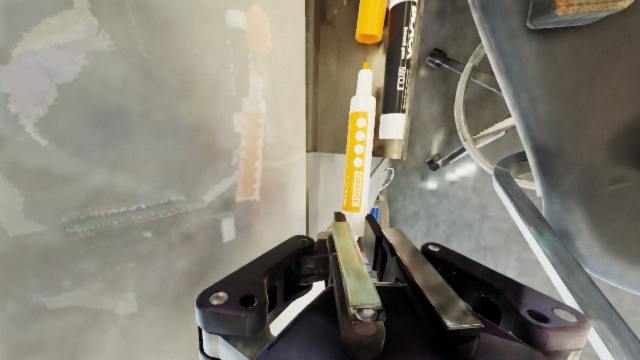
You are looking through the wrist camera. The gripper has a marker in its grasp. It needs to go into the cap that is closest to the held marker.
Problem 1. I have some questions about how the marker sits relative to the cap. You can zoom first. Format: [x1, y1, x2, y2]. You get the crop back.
[330, 30, 440, 140]
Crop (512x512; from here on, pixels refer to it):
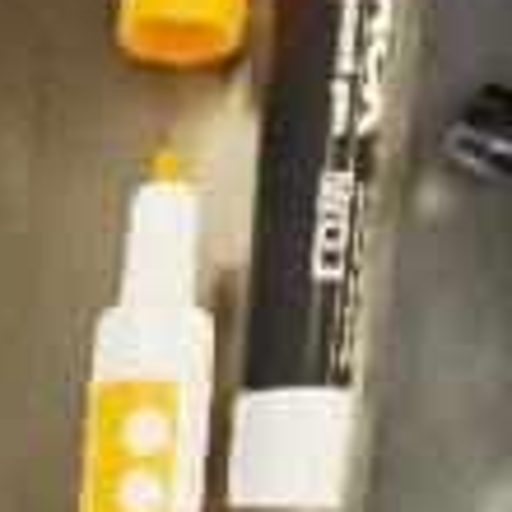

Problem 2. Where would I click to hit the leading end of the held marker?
(170, 152)

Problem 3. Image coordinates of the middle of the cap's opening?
(178, 40)

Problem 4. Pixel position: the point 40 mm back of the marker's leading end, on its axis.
(147, 422)

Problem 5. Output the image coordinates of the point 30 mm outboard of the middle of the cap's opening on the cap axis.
(148, 254)

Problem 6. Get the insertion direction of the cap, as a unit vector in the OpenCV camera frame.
[0.11, -0.97, -0.21]

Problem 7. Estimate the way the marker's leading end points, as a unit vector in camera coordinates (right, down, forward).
[0.09, -1.00, 0.02]

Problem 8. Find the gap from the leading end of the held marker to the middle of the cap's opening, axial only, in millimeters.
16.6 mm

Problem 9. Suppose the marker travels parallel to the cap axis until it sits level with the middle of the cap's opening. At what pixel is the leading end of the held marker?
(187, 28)

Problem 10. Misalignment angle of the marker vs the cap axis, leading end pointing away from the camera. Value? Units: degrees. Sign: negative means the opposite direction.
13

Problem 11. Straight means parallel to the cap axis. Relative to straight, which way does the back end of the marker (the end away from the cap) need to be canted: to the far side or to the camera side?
Far side

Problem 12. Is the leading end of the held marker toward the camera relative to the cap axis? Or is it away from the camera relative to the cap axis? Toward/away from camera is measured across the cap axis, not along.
Toward

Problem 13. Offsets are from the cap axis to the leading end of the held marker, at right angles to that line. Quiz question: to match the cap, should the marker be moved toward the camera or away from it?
Away from it

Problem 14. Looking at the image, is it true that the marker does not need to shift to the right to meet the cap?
Yes

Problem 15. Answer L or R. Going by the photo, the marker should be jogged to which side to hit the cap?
L

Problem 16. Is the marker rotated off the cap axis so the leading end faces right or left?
Left

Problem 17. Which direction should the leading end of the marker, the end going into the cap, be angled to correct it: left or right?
right

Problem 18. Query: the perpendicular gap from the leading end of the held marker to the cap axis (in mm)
4.9 mm
